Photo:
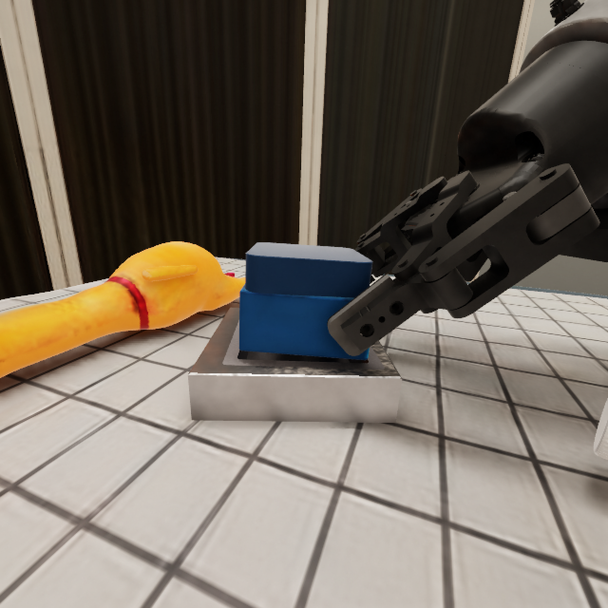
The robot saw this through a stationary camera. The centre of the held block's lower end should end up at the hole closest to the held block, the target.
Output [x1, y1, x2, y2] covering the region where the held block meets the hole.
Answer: [180, 180, 430, 430]
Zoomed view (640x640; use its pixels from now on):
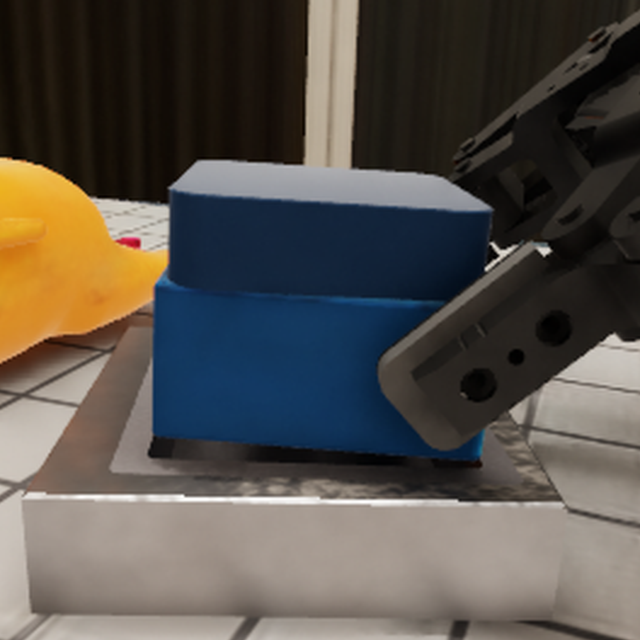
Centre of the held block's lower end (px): (312, 391)
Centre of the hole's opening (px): (308, 398)
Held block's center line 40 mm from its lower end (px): (324, 223)
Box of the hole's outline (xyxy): [135, 347, 482, 468]
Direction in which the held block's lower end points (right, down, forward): [-0.07, 0.96, 0.28]
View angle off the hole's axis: 66.8°
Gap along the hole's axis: 5 mm
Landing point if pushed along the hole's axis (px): (312, 409)
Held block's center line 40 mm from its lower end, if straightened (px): (318, 224)
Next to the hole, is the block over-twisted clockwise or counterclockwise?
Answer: clockwise
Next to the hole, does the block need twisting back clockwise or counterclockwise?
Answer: counterclockwise
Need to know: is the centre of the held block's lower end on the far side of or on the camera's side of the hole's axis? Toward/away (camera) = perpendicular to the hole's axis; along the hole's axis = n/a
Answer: Camera's side
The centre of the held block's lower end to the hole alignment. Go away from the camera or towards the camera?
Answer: Away
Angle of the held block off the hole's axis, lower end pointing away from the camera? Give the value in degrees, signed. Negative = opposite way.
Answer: -1.3
